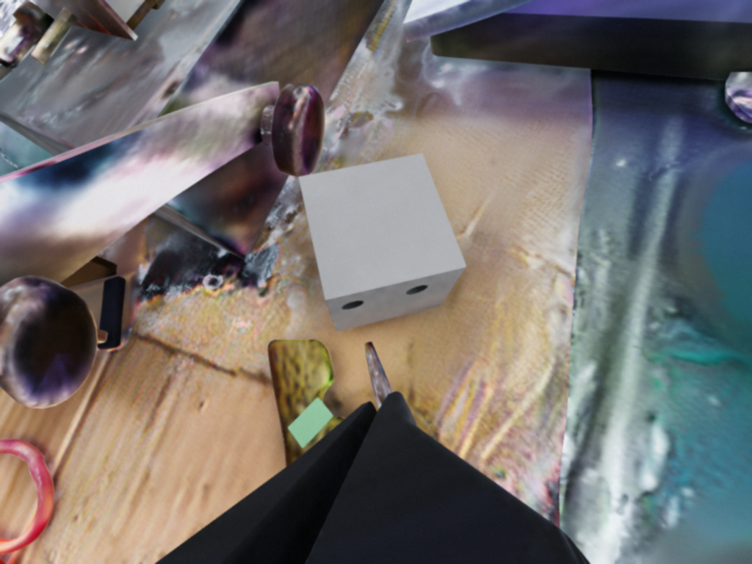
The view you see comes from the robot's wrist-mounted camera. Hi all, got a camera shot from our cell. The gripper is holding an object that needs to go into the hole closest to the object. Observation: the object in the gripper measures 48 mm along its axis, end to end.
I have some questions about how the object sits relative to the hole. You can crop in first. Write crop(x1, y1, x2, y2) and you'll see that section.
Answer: crop(270, 270, 410, 410)
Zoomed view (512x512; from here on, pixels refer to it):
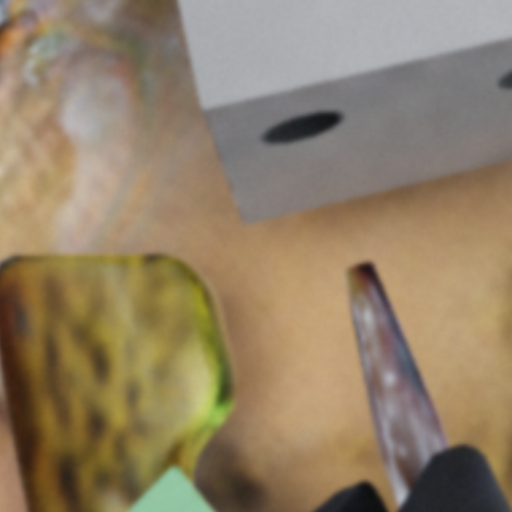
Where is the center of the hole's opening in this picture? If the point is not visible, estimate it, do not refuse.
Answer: x=302, y=128
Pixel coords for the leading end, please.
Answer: x=357, y=266
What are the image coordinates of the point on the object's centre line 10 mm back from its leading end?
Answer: x=392, y=378
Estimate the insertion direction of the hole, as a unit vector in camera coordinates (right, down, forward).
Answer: [-0.25, -0.90, 0.35]
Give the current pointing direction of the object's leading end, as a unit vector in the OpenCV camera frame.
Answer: [-0.29, -0.83, 0.47]
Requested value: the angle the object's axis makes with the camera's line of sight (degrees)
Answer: 71.4
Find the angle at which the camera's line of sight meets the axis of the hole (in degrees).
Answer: 72.2
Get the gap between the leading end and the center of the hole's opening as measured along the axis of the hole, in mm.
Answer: 14
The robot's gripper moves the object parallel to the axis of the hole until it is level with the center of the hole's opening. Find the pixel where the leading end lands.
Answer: x=320, y=116
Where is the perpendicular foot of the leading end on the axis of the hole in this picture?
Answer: x=338, y=275
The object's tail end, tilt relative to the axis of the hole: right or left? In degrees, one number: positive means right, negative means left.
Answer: 2.7
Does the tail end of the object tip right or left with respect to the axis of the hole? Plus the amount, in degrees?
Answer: 2.7 deg right
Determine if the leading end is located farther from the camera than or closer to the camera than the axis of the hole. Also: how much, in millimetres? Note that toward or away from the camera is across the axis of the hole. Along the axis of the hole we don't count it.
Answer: 2 mm closer
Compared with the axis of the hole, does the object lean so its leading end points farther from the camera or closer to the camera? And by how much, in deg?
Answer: 7.5 deg farther
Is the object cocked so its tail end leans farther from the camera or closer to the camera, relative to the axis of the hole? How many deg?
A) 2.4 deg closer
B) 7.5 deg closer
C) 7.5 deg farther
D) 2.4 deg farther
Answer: B
